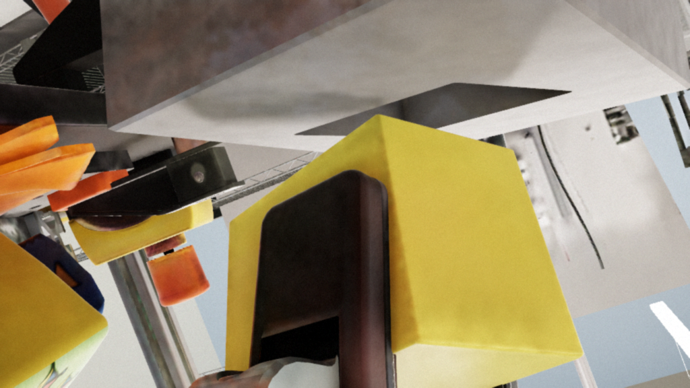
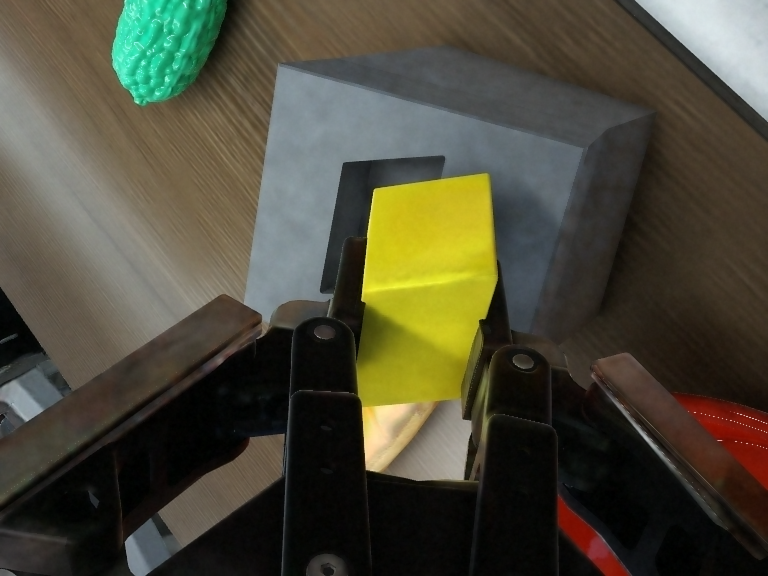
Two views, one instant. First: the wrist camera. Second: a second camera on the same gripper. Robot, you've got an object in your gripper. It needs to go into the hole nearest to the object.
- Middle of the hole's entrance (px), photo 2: (378, 228)
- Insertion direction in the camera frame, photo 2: [0.37, -0.29, 0.88]
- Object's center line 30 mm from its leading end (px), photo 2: (413, 324)
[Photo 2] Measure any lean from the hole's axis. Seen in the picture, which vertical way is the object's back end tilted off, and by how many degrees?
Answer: Down, 23.8°
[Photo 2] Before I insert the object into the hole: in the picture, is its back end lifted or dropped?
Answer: Dropped
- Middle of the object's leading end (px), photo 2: (418, 242)
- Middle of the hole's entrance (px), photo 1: (426, 114)
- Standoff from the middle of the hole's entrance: 14.8 mm
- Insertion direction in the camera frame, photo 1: [-0.11, -0.99, 0.11]
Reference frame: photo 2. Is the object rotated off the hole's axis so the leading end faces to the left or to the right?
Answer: Left
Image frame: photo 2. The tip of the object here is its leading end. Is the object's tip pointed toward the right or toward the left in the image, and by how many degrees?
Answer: Toward the left, 15.8°
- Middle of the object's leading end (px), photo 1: (365, 187)
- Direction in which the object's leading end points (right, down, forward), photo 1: [-0.11, -0.81, 0.58]
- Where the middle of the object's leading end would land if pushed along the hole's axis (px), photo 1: (356, 110)
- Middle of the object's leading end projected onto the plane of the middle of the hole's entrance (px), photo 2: (436, 229)
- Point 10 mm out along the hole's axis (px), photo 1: (432, 162)
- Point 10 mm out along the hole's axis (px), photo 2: (364, 236)
